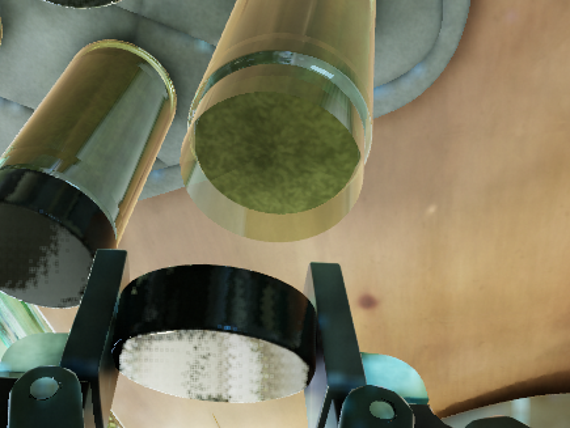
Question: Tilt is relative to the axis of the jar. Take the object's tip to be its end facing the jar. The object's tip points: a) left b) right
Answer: a
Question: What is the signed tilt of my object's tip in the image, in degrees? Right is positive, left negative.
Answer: -7°
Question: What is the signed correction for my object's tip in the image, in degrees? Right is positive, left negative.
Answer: 7°
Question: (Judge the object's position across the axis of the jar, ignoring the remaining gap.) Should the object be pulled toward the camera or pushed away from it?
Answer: pulled
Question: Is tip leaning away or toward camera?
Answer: toward
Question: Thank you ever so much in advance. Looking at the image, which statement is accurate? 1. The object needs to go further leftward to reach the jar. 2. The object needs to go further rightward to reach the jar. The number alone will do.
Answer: 2
